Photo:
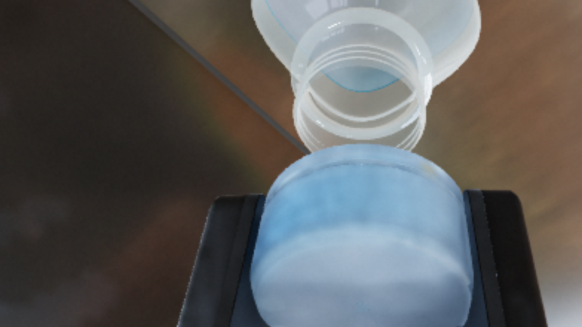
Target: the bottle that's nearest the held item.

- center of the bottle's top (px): (358, 121)
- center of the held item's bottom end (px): (365, 221)
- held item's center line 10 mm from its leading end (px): (362, 273)
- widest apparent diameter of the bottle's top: 132 px
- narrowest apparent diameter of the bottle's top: 111 px
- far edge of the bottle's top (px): (356, 172)
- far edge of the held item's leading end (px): (360, 280)
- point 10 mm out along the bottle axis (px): (356, 152)
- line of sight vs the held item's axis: 47°
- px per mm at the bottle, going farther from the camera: 4.2

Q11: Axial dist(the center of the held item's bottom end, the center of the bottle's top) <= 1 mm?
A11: no
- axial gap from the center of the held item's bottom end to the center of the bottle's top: 30.3 mm
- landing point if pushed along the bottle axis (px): (370, 111)
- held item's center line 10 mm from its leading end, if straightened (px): (362, 272)
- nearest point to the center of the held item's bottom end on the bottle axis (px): (350, 232)

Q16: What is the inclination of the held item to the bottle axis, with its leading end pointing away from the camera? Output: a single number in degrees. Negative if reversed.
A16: -1

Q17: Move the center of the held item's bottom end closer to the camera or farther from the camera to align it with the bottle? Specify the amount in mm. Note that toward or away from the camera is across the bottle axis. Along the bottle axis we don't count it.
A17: 2.6 mm farther

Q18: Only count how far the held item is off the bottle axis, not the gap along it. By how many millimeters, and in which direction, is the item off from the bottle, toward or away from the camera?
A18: 2.6 mm toward the camera
